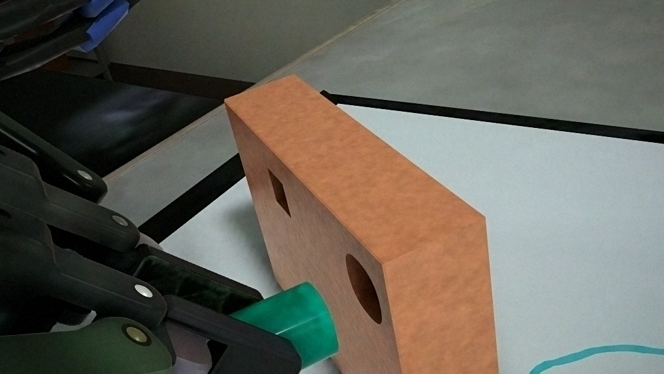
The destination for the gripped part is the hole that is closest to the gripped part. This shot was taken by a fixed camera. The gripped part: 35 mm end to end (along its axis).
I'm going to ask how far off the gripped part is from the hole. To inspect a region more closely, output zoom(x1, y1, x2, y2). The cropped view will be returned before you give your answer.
zoom(200, 194, 380, 374)
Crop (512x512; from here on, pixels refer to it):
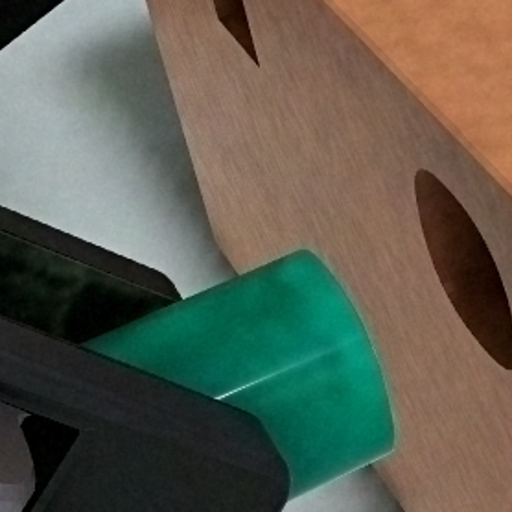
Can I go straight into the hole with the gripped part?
No. Shift the gripped part 2.0 mm toward the top of the picture and 5.7 mm to the far side. Then guide it straight in.
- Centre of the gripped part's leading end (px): [348, 348]
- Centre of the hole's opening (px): [464, 269]
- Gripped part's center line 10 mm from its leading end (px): [246, 395]
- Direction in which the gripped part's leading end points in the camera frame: [0.89, -0.35, 0.29]
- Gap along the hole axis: 14.4 mm
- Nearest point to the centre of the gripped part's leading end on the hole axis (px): [327, 333]
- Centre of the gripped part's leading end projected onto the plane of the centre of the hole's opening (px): [489, 282]
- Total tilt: 1 deg
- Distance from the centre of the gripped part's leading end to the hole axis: 6.1 mm
